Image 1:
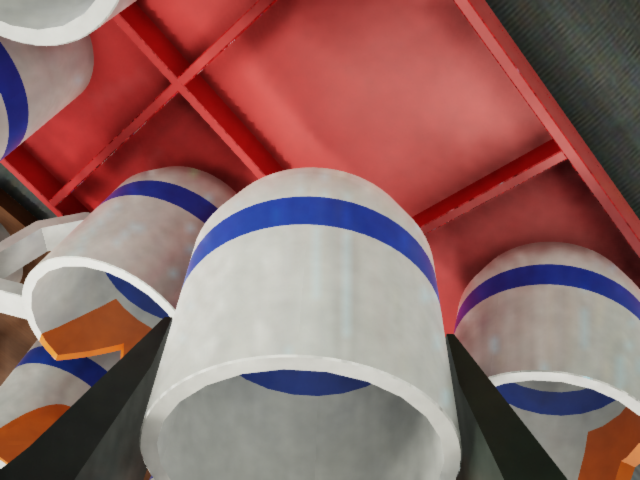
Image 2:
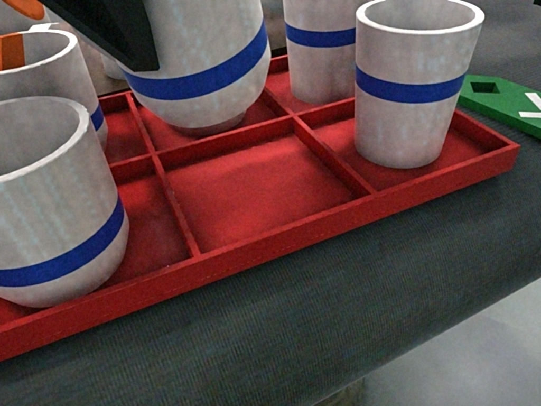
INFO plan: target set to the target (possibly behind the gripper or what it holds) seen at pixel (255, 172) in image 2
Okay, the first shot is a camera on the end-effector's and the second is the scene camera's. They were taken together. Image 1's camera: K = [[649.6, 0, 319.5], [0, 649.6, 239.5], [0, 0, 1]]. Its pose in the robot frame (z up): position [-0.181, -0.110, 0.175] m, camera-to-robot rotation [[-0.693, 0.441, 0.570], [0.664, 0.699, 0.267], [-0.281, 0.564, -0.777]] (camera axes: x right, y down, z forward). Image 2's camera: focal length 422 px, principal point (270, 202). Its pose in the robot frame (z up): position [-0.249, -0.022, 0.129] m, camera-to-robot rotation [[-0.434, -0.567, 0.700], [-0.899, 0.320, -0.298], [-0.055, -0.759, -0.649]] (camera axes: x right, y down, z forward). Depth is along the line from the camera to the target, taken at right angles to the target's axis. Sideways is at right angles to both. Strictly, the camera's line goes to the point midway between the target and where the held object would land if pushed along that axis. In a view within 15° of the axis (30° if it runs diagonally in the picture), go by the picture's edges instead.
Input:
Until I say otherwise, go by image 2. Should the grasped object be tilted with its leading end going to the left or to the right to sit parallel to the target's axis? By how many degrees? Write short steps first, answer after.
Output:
Leading end at (208, 87)
30 mm back along its center line: (183, 19)
If it were straight, that would be at (196, 10)
The difference has a component of 12.7 px to the left
At about 2.78 px/mm, that's 12.7 / 2.78 = 4.6 mm
Its back end leans asin(4.6 / 30) = 9° that way, so its leading end points to the right
=> Left, 9°
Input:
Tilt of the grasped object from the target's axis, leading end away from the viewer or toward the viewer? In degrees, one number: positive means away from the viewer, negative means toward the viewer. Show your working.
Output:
If it were straight, the grasped object would be seen about 66° from end-on
It's seen about 55° from end-on
Its back end leans 66 - 55 = 11° toward the viewer, so its leading end points away from the viewer
=> 11
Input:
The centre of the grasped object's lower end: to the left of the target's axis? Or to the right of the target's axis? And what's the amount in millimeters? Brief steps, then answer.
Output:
Leading end at (208, 87), target at (255, 172)
Gap along the axis ≈ 39.3 mm
Pushed straight in, it lands at (221, 164)
Its miss has a component of 33.2 px to the left
Scale that way ≈ 2.15 px/mm
Offset = 33.2 / 2.15 = 15.4 mm
=> Left, 15.4 mm
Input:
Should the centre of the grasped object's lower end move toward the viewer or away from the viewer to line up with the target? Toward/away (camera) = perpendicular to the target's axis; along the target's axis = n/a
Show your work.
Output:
Image 2: leading end at (208, 87), target at (255, 172)
Image 1: leading end at (314, 250), target at (361, 116)
Let g be the gap along the axis, d the offset away from image 2's camera, and s the offset to the right in image 2
s ≈ -15.5 mm
In image 2 it looks 36.9 mm out along the axis: 0.81 g + 0.59 d + 0.03 s = 36.9
In image 1 it looks 5.8 mm across the axis (right is positive): -0.64 d - 0.77 s = 5.8
Solving: g = 39.1 mm, d = 9.6 mm
=> Toward
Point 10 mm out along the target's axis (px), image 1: (352, 132)
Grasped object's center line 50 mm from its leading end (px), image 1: (302, 423)
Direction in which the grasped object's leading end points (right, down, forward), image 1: [0.04, -0.63, 0.78]
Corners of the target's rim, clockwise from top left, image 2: (156, 154), (292, 116), (372, 194), (200, 255)
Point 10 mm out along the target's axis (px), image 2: (253, 154)
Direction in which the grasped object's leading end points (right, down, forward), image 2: [0.18, 0.59, 0.79]
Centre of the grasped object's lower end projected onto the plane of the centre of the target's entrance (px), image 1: (353, 172)
